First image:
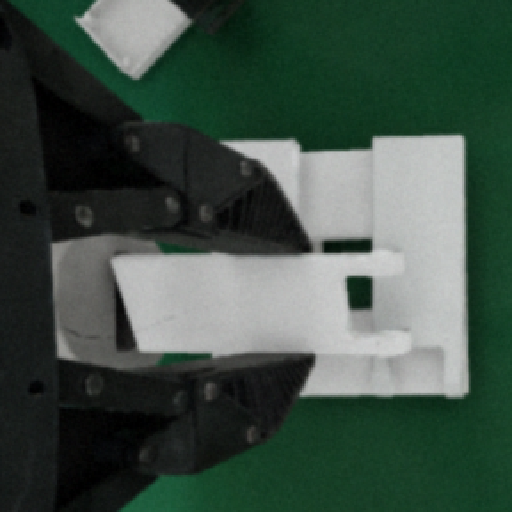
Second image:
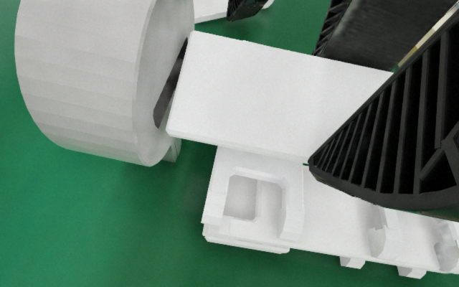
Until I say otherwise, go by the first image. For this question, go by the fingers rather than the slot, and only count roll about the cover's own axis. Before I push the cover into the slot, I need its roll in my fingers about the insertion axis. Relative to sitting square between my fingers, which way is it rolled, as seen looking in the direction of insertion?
Counterclockwise

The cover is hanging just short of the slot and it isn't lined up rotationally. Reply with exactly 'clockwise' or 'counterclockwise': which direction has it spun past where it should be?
counterclockwise

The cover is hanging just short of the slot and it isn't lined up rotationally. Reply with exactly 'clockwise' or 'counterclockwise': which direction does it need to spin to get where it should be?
clockwise

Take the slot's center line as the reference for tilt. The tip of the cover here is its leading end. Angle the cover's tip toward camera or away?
toward

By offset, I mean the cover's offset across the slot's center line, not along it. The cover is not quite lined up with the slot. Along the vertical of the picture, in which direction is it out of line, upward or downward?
Downward

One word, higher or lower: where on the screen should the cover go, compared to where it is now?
higher
